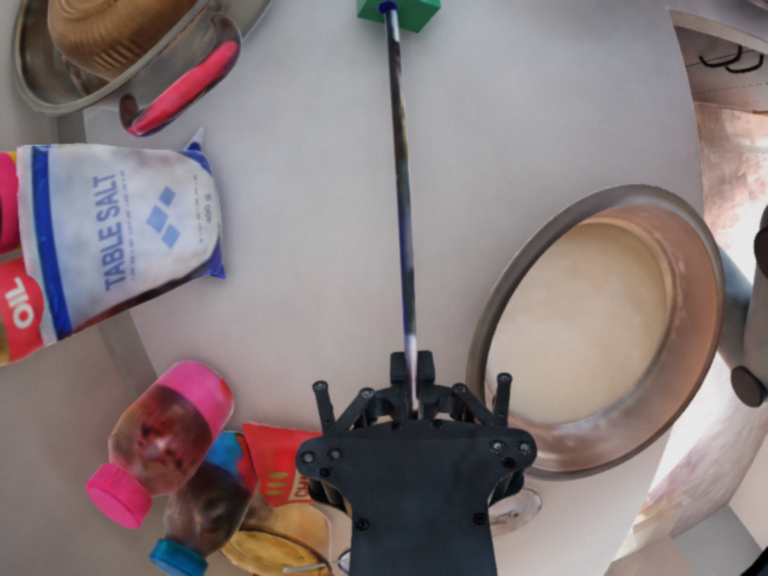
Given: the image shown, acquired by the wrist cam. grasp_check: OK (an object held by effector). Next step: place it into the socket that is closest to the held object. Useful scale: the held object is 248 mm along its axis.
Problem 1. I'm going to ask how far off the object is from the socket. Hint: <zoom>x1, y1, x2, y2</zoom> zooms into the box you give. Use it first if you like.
<zoom>340, 0, 440, 100</zoom>
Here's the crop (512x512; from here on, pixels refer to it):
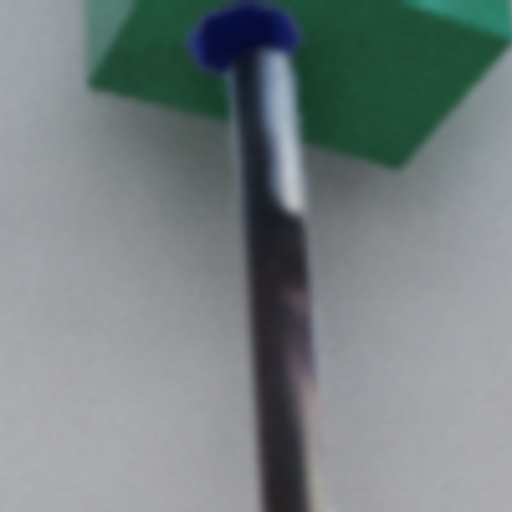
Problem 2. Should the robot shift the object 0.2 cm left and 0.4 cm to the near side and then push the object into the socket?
Yes. It's already straight, so go ahead.
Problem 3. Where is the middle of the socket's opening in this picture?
(244, 40)
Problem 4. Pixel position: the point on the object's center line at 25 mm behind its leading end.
(271, 202)
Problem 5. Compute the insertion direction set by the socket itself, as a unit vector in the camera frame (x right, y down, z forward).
[-0.05, -1.00, 0.02]
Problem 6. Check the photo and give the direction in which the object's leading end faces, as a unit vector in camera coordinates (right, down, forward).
[-0.04, -1.00, 0.00]
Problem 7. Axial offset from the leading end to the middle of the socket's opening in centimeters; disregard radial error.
0.1 cm
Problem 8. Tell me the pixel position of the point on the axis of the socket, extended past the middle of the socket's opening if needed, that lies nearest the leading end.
(244, 46)
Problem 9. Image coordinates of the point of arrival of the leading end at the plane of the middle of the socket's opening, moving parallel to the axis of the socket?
(259, 59)
